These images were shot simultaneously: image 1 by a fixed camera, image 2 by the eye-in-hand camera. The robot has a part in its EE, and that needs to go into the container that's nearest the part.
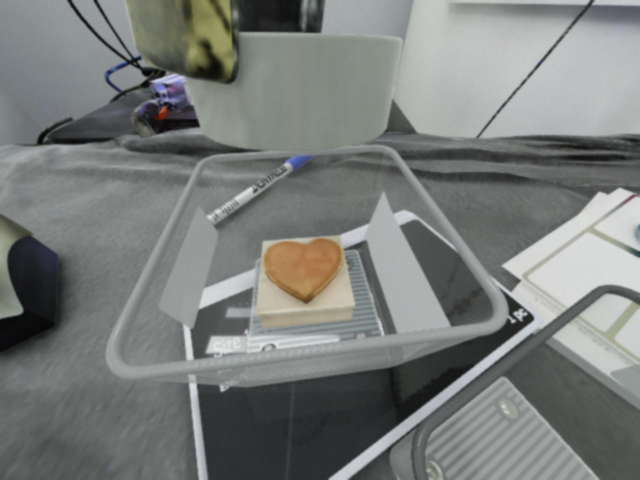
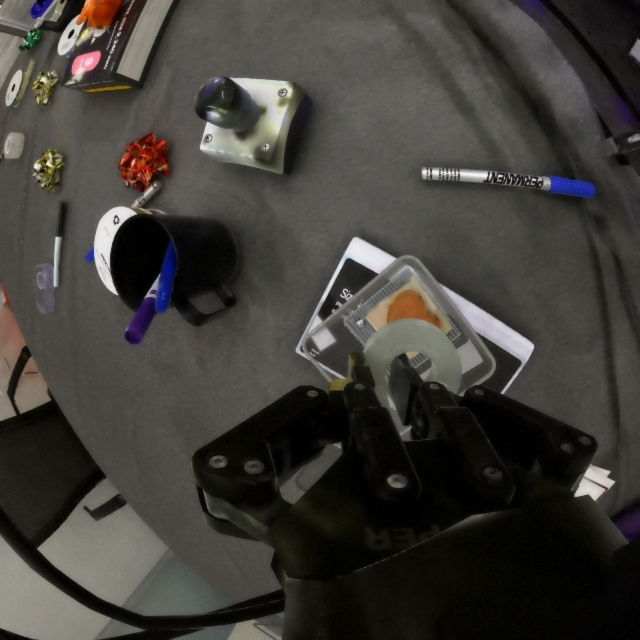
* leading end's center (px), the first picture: (296, 121)
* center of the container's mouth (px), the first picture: (306, 209)
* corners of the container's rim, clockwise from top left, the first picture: (204, 156), (388, 145), (515, 319), (99, 372)
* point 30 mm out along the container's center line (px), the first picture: (300, 124)
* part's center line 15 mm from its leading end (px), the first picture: (293, 58)
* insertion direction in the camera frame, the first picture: [0.01, 0.67, 0.74]
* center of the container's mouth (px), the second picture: (398, 357)
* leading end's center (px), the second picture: (408, 365)
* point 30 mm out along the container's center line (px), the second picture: (396, 376)
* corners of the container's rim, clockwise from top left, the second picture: (299, 345), (409, 252), (497, 368), (385, 442)
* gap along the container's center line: 27.7 mm
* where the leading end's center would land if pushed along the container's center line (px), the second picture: (408, 348)
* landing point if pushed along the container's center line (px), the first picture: (302, 195)
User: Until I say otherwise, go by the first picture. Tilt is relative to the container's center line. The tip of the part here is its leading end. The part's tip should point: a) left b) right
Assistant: b
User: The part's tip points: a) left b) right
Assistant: a
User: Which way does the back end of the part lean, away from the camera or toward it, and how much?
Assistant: Away from the camera, 7 degrees.
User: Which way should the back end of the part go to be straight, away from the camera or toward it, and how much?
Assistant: Toward the camera, 7 degrees.
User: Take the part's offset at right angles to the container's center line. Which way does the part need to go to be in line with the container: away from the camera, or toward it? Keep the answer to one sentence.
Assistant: It needs to go toward the camera.
